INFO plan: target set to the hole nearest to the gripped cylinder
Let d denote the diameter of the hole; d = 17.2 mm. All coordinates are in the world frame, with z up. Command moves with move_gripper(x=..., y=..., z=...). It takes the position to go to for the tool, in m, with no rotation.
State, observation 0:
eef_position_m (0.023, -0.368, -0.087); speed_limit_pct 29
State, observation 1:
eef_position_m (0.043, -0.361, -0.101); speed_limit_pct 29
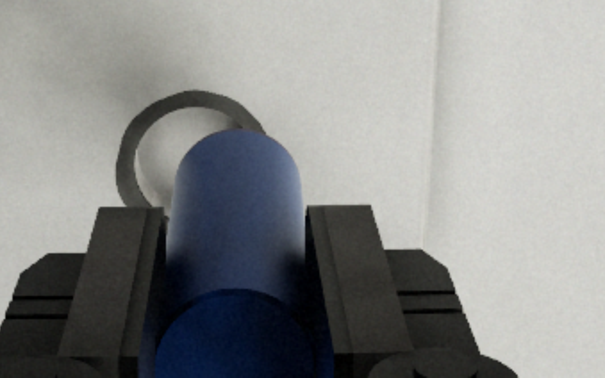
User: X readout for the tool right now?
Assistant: 0.043 m
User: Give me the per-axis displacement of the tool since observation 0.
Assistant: (0.020, 0.007, -0.014)
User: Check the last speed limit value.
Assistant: 29%
